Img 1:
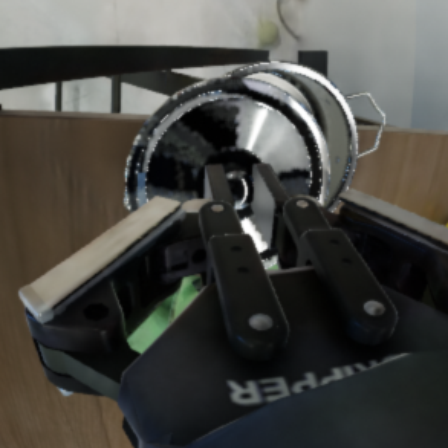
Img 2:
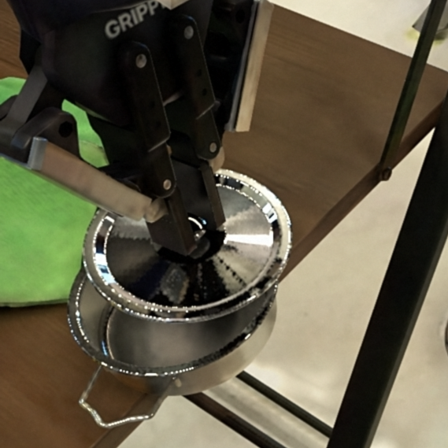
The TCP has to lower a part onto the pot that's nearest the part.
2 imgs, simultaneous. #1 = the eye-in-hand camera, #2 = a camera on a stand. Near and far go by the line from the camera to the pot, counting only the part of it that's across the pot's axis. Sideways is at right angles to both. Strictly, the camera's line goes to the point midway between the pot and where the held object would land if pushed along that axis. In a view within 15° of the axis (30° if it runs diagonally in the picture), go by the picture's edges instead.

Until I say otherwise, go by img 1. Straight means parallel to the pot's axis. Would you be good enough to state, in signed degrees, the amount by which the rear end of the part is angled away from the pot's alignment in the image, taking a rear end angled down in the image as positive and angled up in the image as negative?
-6°
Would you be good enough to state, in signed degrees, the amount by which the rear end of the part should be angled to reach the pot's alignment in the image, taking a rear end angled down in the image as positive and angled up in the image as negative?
+6°
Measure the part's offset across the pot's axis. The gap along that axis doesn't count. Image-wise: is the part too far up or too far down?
Too far down
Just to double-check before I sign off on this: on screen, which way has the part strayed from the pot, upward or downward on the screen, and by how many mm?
Downward, 6.9 mm
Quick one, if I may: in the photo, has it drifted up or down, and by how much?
Down, 6.9 mm
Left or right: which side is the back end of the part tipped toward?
Left
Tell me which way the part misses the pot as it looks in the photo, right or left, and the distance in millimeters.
Left, 22.0 millimeters
